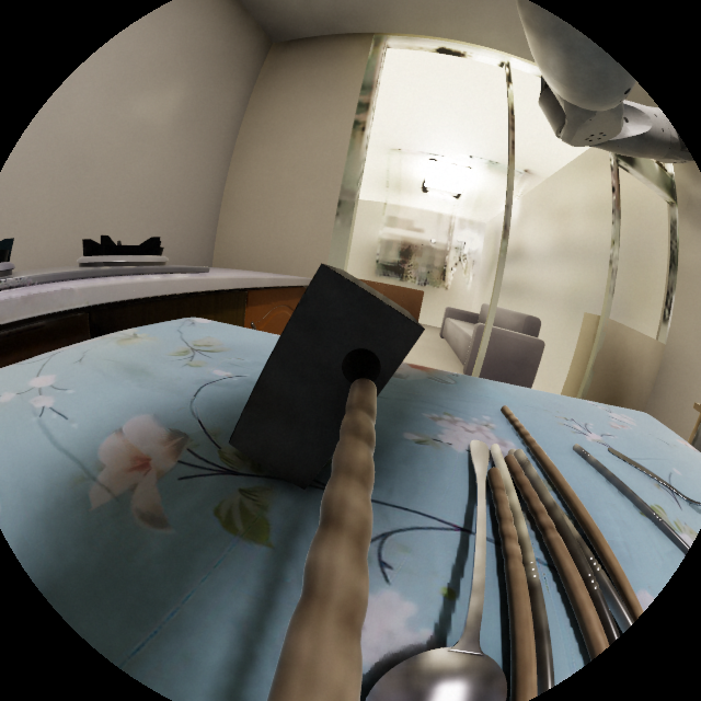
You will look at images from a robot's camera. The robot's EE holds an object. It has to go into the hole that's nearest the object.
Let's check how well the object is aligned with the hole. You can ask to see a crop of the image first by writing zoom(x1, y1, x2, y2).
zoom(290, 320, 420, 450)
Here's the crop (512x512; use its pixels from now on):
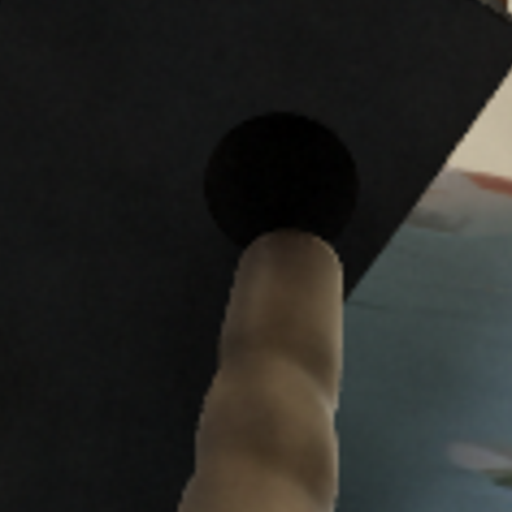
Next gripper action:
Move the object 1.9 mm to the left and 2.6 mm toward the viewer. Then push it straight in.
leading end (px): [290, 273]
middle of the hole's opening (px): [281, 187]
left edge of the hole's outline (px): [204, 174]
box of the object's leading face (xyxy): [238, 224, 342, 320]
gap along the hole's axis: 11.8 mm
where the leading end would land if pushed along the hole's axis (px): [298, 219]
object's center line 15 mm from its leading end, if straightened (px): [275, 366]
